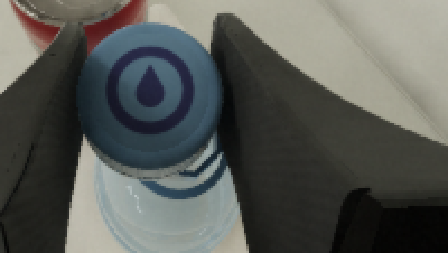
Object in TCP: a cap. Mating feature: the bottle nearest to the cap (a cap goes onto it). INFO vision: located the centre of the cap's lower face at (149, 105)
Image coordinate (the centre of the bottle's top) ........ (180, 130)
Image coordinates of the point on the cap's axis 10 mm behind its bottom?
(149, 92)

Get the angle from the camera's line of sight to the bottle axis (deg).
13°

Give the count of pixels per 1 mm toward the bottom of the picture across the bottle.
3.6

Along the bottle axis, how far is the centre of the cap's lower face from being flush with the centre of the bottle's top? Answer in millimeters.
Hard to tell when looking along the axis: roughly 19 to 34 mm. A look from the side would settle it.

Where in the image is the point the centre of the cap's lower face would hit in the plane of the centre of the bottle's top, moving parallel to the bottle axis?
(148, 135)

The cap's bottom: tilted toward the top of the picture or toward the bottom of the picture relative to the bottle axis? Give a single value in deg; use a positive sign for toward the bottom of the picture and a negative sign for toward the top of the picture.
-1

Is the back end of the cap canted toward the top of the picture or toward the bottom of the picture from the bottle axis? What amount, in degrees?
Down, 1°
